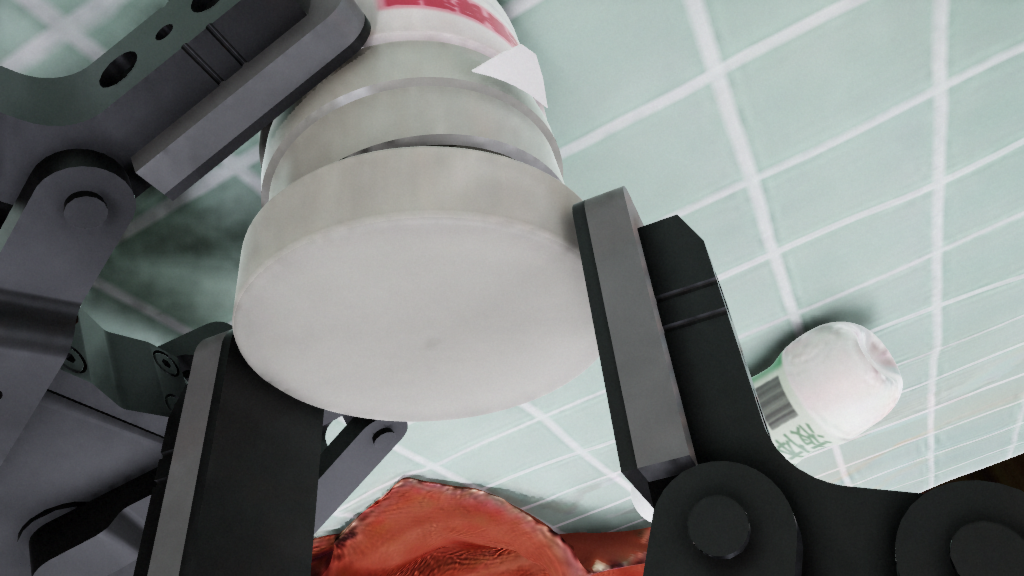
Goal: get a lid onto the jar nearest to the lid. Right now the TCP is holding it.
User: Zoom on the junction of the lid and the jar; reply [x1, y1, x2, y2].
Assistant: [110, 10, 650, 550]
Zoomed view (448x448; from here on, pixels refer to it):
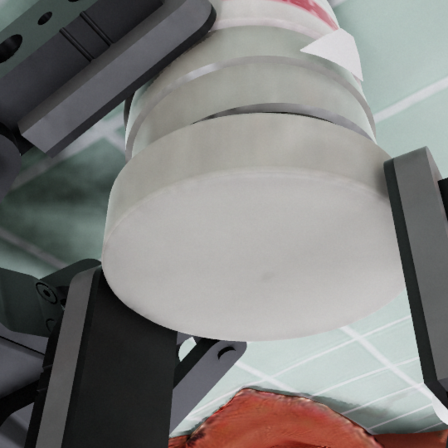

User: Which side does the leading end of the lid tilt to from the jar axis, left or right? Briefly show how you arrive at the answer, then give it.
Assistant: Leading end at x=264, y=220
10 mm back along its center line: x=266, y=267
If it were straight, that would be at x=273, y=265
The difference has a component of 7.2 px left
At about 5.9 px/mm, that's 7.2 / 5.9 = 1.2 mm
Its back end leans asin(1.2 / 10) = 7° that way, so its leading end points right
=> right

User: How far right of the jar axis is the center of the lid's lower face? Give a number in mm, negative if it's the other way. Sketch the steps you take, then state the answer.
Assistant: Leading end at x=264, y=220, jar at x=264, y=200
Gap along the axis ≈ 4.1 mm
Pushed straight on, it lands at x=261, y=203
Its miss has a component of 3.1 px left
Scale that way ≈ 5.47 px/mm
Offset = 3.1 / 5.47 = 0.6 mm
=> -0.6

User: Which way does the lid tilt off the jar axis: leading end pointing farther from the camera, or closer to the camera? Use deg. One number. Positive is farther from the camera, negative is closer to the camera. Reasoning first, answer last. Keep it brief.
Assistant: Leading end at x=264, y=220
10 mm back along its center line: x=266, y=267
If it were straight, that would be at x=273, y=265
The difference has a component of 1.0 px farther from the camera
At about 3.31 px/mm, that's 1.0 / 3.31 = 0.3 mm
Its back end leans asin(0.3 / 10) = 2° that way, so its leading end points closer to the camera
=> -2
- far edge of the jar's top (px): x=277, y=270
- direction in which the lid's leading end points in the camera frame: [-0.10, -0.81, 0.58]
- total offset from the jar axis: 0.8 mm
